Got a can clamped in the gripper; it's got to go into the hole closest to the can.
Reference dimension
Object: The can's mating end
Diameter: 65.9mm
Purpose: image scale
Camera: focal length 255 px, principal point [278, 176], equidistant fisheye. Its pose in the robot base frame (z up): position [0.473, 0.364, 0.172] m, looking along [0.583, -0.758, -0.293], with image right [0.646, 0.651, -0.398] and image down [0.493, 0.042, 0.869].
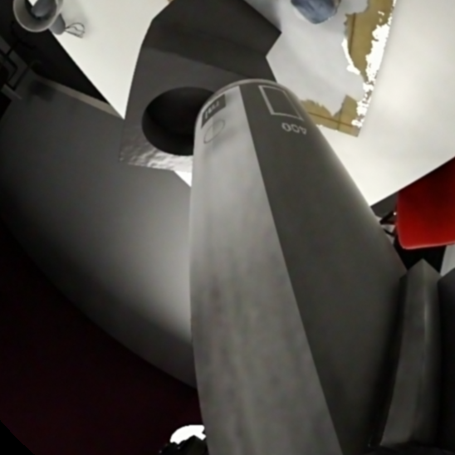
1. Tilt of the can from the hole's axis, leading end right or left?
right

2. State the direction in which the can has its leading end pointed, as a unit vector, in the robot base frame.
[-0.02, -0.73, -0.69]

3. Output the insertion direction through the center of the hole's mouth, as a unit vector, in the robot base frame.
[-0.25, -0.60, -0.76]

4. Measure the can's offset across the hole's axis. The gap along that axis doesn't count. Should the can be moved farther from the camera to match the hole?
Yes

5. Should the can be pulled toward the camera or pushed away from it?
pushed

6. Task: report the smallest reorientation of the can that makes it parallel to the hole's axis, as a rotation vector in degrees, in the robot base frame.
[8, 9, -10]

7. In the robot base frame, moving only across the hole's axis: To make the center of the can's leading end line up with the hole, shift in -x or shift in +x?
-x

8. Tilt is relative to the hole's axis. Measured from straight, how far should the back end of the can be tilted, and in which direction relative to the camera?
15°, away from the camera
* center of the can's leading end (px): [252, 134]
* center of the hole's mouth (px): [187, 125]
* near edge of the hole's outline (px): [179, 87]
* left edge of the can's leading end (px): [194, 140]
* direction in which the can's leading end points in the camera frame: [-0.21, -0.64, 0.74]
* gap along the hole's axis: 36 mm
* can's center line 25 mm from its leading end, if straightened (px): [261, 169]
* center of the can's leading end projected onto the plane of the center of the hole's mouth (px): [242, 96]
